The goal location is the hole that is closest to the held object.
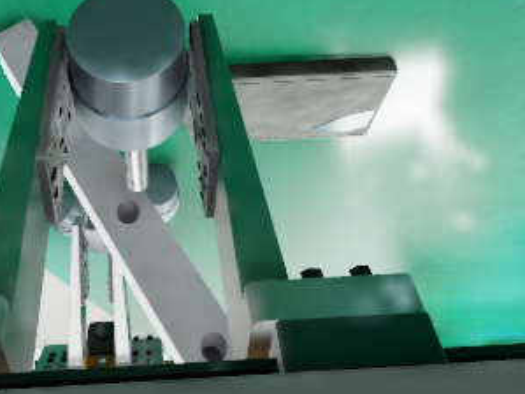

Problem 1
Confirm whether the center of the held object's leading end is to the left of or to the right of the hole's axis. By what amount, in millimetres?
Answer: Right, 5 mm
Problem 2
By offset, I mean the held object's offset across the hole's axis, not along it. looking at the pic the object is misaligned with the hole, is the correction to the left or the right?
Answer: to the left
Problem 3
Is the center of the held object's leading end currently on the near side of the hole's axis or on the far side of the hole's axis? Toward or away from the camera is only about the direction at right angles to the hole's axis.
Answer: Far side
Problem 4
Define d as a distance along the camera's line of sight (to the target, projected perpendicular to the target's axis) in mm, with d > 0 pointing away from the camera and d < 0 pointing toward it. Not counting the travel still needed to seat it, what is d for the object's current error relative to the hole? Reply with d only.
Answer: 5
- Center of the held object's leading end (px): (137, 180)
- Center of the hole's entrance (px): (128, 211)
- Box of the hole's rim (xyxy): [116, 200, 139, 224]
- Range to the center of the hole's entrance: 23.8 cm
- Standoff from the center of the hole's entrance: 15 mm
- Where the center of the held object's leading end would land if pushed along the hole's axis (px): (139, 196)
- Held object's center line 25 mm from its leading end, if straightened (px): (133, 150)
